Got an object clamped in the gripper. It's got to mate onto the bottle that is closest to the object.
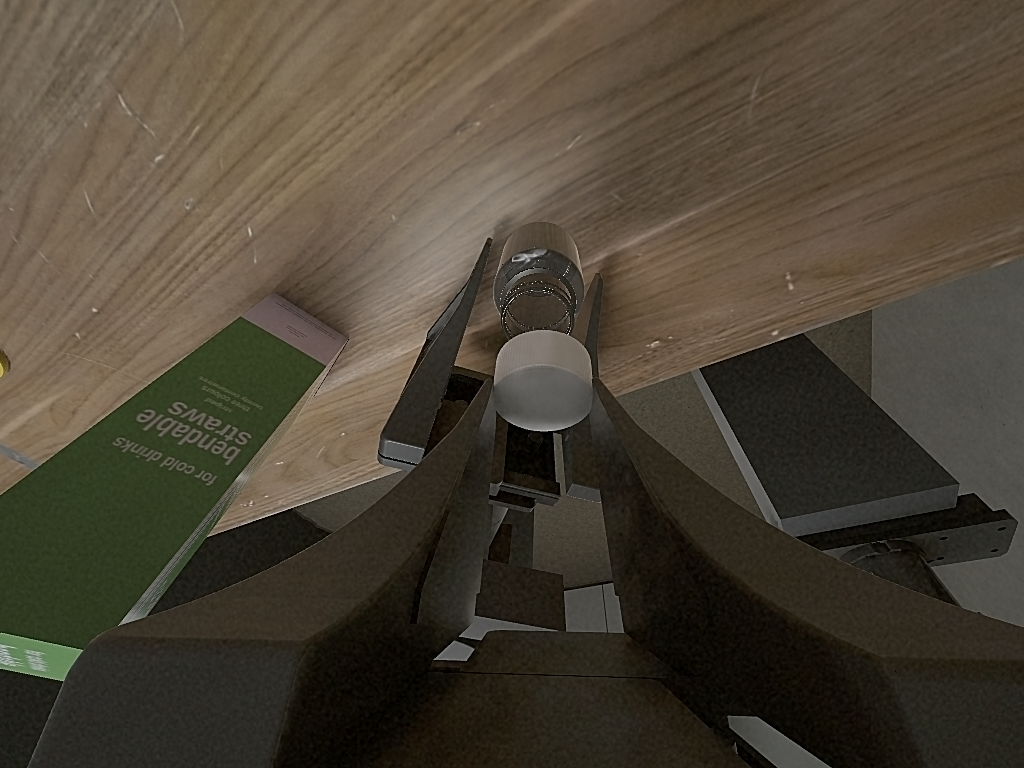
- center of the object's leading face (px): (543, 366)
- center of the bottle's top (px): (537, 322)
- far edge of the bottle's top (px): (536, 353)
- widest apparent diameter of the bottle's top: 74 px
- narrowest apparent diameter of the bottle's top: 65 px
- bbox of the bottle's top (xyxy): [500, 287, 574, 353]
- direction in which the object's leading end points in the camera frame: [0.07, -0.73, 0.68]
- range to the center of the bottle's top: 17.1 cm
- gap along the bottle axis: 27.7 mm
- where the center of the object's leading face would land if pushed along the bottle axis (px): (543, 331)

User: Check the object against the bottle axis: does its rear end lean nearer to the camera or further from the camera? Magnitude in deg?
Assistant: further, 9 degrees

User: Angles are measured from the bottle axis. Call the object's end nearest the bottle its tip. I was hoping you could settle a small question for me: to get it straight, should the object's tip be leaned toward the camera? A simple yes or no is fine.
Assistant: No

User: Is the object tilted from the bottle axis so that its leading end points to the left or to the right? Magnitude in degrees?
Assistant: 0 degrees

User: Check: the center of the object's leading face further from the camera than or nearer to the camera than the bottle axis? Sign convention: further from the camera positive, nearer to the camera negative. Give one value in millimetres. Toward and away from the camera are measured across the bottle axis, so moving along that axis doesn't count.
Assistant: 4.3
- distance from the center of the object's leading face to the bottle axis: 5.2 mm
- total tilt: 9 degrees
